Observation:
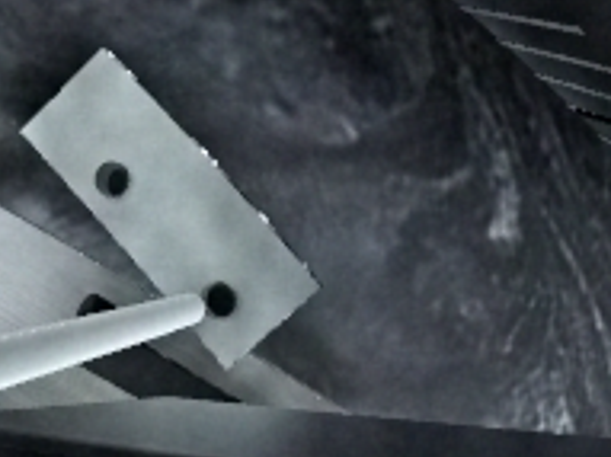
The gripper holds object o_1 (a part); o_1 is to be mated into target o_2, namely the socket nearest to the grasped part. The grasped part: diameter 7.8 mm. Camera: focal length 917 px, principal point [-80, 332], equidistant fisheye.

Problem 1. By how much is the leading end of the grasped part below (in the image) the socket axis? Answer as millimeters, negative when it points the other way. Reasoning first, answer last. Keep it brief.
Leading end at [190, 308], socket at [217, 300]
Gap along the axis ≈ 3.4 mm
Pushed straight in, it lands at [192, 308]
Its miss has a component of 8.1 px down in the image
Scale that way ≈ 3.97 px/mm
Offset = 8.1 / 3.97 = 2.0 mm
=> 2.0
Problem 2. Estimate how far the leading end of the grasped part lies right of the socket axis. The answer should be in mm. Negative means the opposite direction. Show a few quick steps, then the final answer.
Leading end at [190, 308], socket at [217, 300]
Gap along the axis ≈ 3.4 mm
Pushed straight in, it lands at [192, 308]
Its miss has a component of 25.2 px left
Scale that way ≈ 3.88 px/mm
Offset = 25.2 / 3.88 = 6.5 mm
=> -6.5
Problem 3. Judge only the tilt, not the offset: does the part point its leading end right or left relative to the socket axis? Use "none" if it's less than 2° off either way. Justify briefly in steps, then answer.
Leading end at [190, 308]
50 mm back along its center line: [122, 327]
If it were straight, that would be at [152, 317]
The difference has a component of 30.3 px left
At about 4.91 px/mm, that's 30.3 / 4.91 = 6.2 mm
Its tail end leans asin(6.2 / 50) = 7° that way, so its leading end points right
=> right
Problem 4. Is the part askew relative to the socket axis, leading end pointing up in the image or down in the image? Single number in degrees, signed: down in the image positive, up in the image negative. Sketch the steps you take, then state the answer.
Leading end at [190, 308]
50 mm back along its center line: [122, 327]
If it were straight, that would be at [152, 317]
The difference has a component of 11.0 px down in the image
At about 5.05 px/mm, that's 11.0 / 5.05 = 2.2 mm
Its tail end leans asin(2.2 / 50) = 3° that way, so its leading end points up in the image
=> -3
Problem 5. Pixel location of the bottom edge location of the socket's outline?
[217, 319]
